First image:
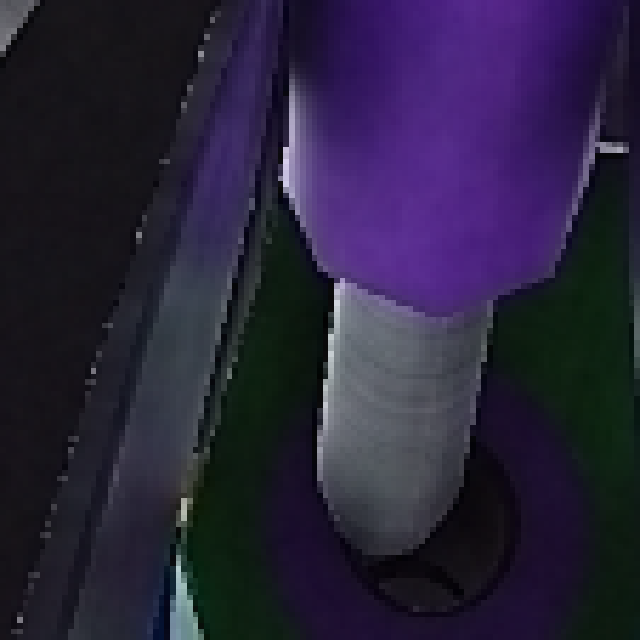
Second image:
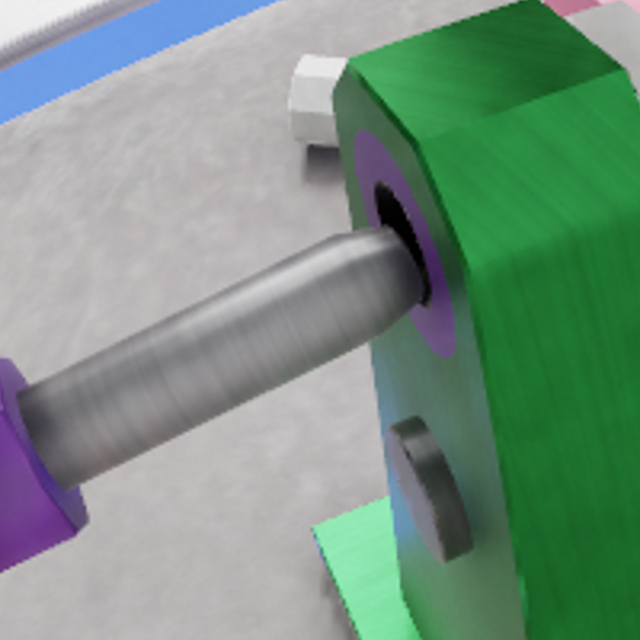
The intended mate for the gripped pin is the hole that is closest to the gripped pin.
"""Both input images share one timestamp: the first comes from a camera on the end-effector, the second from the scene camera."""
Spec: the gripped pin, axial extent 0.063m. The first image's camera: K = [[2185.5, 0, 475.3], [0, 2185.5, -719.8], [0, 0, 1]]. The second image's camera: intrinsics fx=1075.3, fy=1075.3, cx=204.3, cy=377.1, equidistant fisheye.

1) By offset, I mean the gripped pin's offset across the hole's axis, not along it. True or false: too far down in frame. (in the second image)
True
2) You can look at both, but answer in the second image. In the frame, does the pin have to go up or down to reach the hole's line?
It has to go up in the frame.
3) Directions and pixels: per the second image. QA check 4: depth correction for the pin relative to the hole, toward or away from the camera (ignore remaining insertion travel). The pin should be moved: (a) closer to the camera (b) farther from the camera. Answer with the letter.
b
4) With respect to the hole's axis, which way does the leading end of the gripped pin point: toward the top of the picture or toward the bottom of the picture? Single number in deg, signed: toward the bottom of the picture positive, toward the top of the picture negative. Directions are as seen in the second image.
-4
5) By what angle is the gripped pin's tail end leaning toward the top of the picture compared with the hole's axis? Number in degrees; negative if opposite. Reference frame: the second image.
-4
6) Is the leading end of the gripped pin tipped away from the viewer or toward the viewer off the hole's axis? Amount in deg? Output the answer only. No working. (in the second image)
Toward, 2 deg
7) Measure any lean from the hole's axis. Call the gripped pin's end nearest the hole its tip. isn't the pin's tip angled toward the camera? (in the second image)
yes
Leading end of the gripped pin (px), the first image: [384, 504]
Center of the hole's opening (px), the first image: [428, 518]
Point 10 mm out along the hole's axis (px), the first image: [444, 430]
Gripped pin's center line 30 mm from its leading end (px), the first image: [434, 163]
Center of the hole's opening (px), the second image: [404, 244]
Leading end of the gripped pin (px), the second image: [406, 260]
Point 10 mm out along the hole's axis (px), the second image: [279, 295]
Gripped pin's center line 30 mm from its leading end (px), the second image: [31, 447]
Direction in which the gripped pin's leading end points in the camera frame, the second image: [0.90, -0.44, -0.03]
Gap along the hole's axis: 0.8 mm
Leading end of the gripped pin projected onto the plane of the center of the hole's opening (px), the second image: [416, 256]
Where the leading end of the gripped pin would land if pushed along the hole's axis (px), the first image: [383, 511]
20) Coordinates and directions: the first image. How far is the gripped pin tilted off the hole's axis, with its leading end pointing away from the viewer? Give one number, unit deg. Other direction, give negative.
-4
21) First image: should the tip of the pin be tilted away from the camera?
yes
